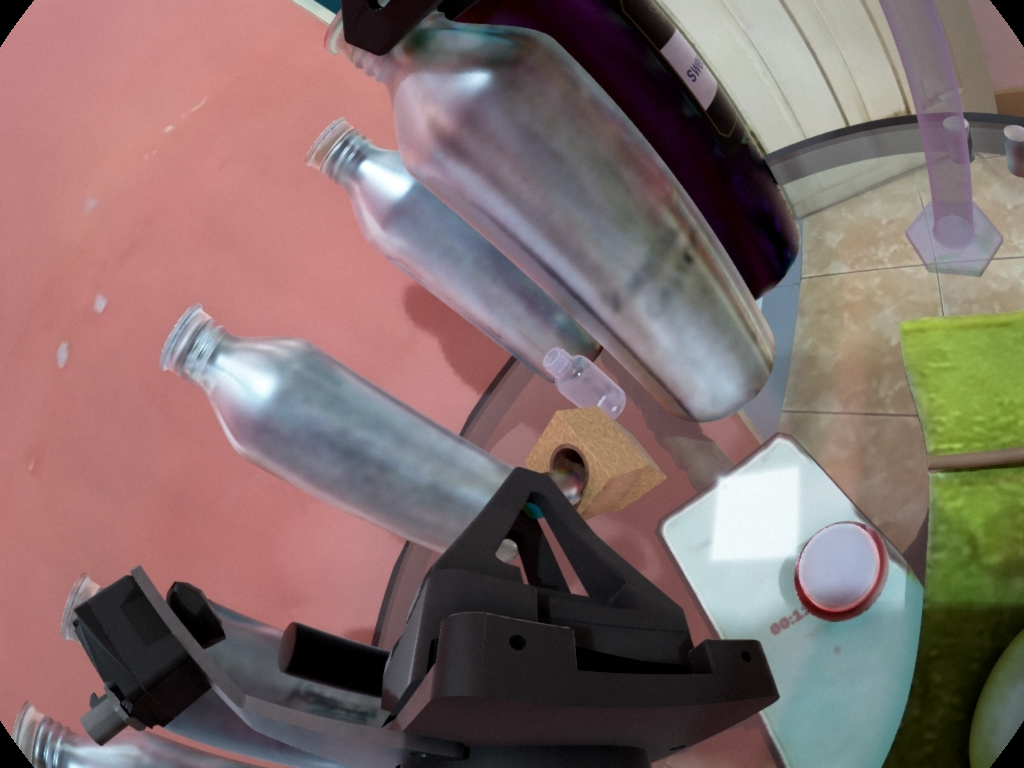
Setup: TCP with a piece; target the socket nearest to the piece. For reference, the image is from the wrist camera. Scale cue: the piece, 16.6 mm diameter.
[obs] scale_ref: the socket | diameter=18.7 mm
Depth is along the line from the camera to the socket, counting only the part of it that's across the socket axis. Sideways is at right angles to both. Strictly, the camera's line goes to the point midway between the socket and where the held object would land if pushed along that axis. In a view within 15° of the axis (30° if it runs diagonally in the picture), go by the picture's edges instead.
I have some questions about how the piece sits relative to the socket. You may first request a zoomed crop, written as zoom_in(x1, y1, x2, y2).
zoom_in(480, 410, 630, 560)
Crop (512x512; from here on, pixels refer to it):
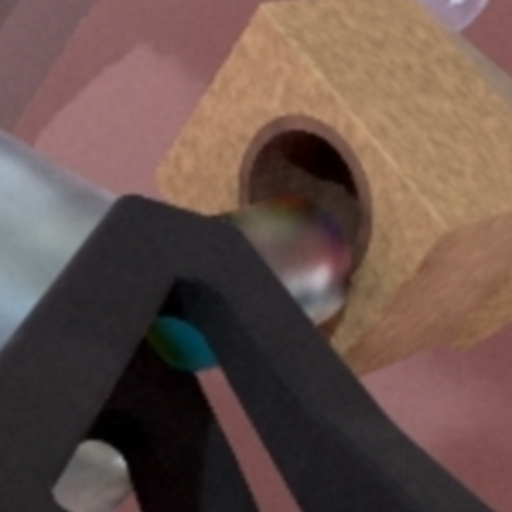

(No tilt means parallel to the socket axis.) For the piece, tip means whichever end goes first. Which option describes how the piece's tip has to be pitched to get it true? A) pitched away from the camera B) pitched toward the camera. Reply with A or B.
B

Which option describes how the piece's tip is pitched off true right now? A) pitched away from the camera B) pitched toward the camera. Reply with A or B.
A

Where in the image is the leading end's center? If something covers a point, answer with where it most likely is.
(294, 261)

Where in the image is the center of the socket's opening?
(302, 203)

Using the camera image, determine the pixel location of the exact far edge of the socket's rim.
(251, 219)

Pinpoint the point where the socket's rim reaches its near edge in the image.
(357, 187)

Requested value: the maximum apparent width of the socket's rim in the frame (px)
150

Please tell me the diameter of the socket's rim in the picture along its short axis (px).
109

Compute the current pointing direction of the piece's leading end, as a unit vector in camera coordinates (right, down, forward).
[0.67, -0.02, 0.74]

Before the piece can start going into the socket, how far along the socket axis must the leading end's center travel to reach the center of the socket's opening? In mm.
3.2 mm

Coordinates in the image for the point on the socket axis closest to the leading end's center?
(285, 208)

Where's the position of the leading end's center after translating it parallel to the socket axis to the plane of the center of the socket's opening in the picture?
(311, 256)

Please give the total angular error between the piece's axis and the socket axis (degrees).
7.8
